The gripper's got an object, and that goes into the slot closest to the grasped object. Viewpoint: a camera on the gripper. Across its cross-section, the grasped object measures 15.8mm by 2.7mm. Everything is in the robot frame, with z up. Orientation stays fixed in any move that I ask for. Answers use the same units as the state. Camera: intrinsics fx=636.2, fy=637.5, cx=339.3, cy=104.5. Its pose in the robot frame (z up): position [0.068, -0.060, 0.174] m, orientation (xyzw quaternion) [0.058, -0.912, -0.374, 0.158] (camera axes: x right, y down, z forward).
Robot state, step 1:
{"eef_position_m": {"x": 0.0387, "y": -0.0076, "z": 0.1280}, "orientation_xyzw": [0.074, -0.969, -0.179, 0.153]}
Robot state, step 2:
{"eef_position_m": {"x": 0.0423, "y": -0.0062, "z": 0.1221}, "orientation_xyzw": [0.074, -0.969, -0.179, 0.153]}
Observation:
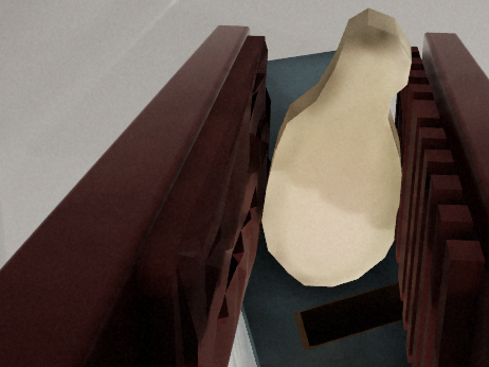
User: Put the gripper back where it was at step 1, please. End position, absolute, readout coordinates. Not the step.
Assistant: {"x": 0.0387, "y": -0.0076, "z": 0.1280}

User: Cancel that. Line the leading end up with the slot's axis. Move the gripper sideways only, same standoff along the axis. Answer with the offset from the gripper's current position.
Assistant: {"x": -0.0064, "y": -0.0007, "z": 0.0021}
